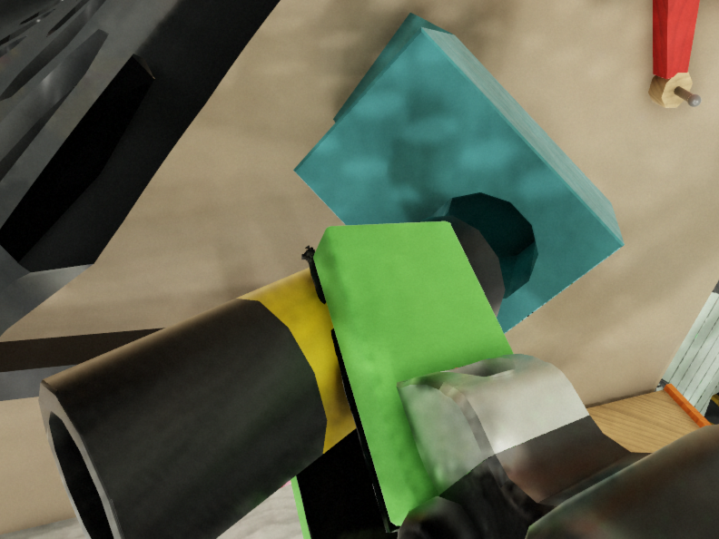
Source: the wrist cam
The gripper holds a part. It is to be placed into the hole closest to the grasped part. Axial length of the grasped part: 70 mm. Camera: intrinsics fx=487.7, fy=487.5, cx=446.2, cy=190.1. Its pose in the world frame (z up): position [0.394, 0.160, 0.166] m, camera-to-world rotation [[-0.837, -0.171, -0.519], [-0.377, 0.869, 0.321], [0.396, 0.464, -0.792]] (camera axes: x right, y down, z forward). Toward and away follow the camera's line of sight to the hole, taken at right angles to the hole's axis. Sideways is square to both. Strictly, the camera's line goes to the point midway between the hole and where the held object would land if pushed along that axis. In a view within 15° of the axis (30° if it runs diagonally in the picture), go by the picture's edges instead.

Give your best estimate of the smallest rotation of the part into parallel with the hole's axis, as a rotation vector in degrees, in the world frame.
[9, -22, -7]
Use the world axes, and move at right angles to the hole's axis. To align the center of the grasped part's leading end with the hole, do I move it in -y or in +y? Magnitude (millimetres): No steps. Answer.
-y, 4.0 mm
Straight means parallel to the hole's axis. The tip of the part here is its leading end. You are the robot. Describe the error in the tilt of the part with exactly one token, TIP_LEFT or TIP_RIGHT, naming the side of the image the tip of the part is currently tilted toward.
TIP_RIGHT
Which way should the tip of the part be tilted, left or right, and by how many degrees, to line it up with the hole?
Left, 22 degrees
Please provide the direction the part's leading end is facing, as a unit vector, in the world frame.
[-0.87, -0.19, -0.46]
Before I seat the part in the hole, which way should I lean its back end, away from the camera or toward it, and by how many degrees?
Toward the camera, by 12 degrees.
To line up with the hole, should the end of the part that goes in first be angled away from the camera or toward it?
away
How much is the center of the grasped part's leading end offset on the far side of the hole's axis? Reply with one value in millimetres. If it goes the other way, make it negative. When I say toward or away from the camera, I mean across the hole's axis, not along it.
4.0
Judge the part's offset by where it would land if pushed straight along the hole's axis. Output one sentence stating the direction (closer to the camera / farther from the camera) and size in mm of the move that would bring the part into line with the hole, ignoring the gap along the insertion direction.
Move it 4.0 mm closer to the camera.
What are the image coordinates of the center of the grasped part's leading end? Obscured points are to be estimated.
(453, 272)
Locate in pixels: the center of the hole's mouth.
(479, 248)
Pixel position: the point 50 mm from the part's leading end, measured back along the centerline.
(245, 395)
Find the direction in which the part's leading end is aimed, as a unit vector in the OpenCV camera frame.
[0.61, -0.23, 0.76]
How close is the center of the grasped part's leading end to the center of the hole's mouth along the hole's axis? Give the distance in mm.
8.7 mm
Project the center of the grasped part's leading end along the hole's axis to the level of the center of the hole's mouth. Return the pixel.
(461, 257)
